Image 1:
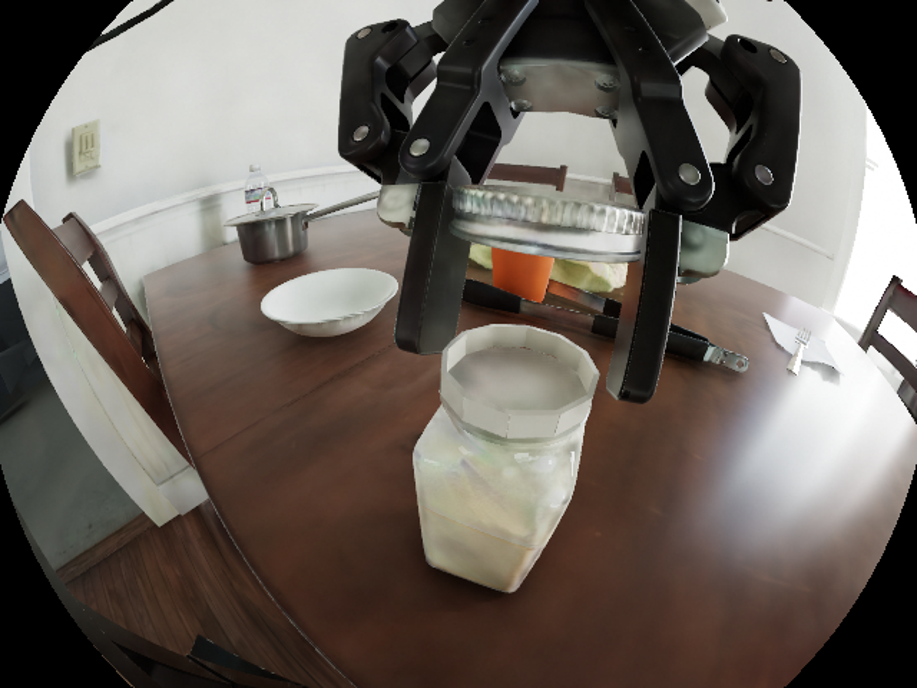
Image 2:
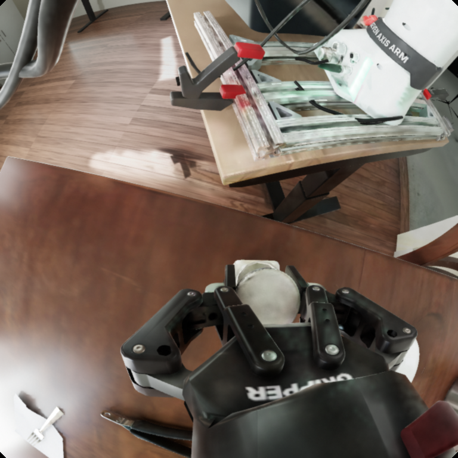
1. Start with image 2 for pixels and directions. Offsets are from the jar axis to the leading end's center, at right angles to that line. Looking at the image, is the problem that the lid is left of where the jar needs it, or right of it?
It's left of it.
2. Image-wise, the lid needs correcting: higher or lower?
Higher
